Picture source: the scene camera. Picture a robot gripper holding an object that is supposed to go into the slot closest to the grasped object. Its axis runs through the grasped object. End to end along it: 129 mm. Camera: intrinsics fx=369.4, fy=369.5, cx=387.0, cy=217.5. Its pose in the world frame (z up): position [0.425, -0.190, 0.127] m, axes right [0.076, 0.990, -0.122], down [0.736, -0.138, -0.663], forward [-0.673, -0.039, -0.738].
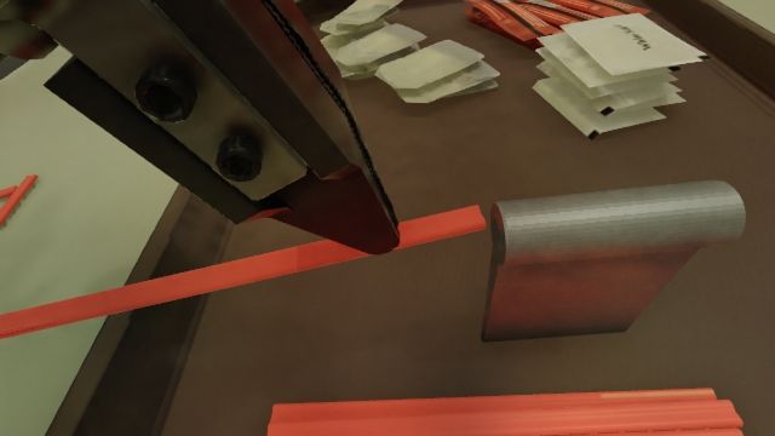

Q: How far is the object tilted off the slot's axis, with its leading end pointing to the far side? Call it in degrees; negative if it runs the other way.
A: 2
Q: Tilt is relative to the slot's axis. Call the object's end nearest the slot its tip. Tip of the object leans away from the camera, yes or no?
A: Yes
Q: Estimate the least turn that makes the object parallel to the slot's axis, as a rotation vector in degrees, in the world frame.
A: [-3, 0, -7]
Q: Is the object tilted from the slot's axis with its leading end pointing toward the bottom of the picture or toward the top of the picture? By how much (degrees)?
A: 7 deg up
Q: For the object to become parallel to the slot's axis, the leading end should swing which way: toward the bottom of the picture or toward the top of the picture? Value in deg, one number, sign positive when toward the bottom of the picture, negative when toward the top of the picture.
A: 7
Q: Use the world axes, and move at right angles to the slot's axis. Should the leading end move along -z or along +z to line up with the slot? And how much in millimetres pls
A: 2.2 mm -z
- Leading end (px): (481, 216)
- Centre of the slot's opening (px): (497, 234)
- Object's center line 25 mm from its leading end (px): (374, 241)
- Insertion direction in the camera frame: [0.99, -0.10, -0.07]
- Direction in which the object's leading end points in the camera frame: [0.97, -0.22, -0.02]
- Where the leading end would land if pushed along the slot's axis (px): (494, 215)
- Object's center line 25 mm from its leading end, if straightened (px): (372, 227)
